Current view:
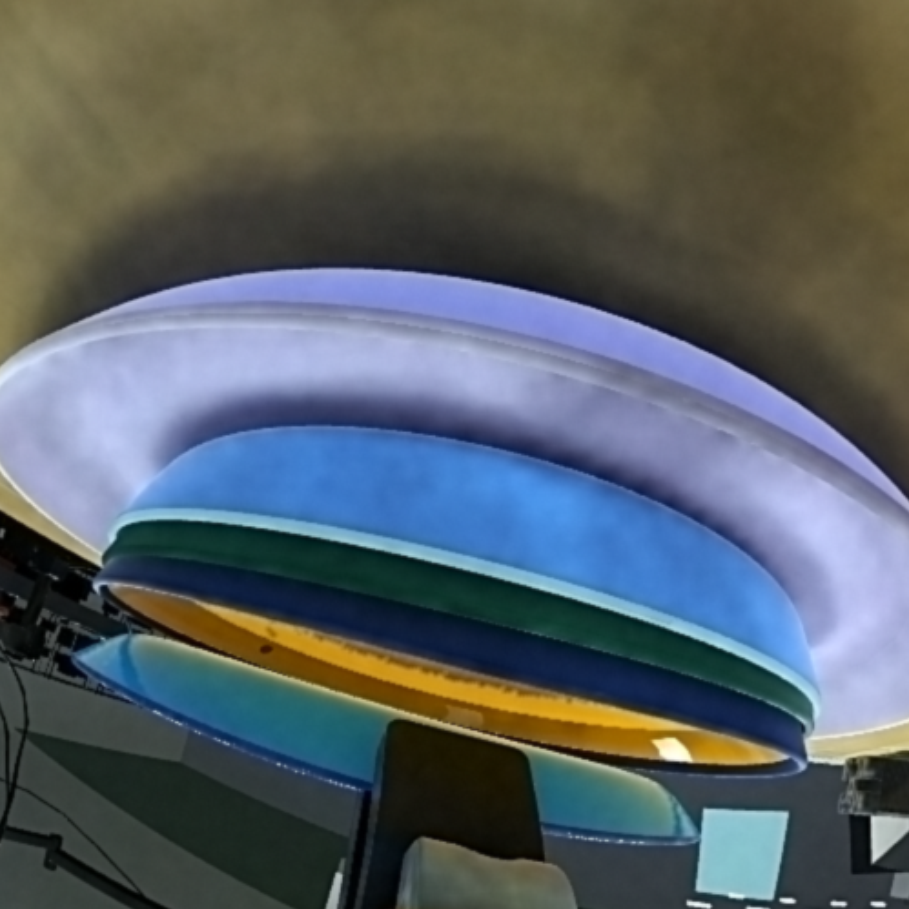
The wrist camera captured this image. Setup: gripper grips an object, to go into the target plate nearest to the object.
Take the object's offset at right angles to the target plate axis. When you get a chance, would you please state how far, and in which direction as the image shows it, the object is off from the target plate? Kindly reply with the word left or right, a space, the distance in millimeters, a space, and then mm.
left 11.2 mm
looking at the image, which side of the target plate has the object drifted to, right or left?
left
